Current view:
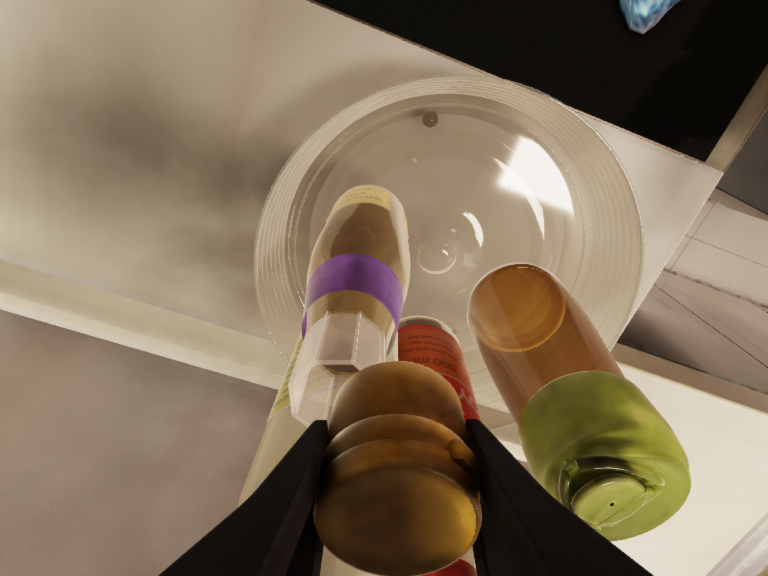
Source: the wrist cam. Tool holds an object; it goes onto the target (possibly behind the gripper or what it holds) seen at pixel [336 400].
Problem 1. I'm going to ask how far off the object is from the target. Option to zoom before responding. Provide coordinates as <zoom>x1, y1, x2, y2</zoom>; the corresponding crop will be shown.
<zoom>250, 246, 580, 576</zoom>
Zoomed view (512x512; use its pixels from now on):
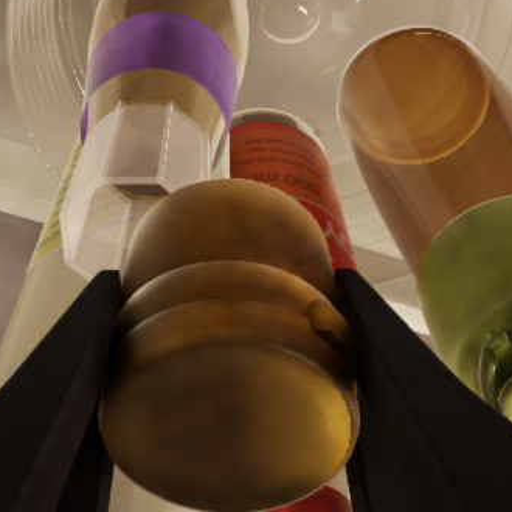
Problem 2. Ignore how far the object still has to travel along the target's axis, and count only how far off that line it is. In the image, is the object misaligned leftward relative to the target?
No
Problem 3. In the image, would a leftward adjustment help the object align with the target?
Yes
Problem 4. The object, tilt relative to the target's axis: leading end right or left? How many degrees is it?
right, 1°
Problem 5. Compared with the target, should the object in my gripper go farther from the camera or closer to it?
It should go farther from the camera.
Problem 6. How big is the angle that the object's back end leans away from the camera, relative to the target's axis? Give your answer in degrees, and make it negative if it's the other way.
0
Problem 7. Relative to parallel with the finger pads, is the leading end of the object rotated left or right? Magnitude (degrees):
right, 1°
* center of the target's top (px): [134, 239]
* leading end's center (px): [228, 260]
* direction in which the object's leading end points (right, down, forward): [0.03, -0.41, 0.91]
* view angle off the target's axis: 38°
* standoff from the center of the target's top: 7.9 mm
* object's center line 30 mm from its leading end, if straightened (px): [230, 411]
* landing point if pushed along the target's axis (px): [227, 231]
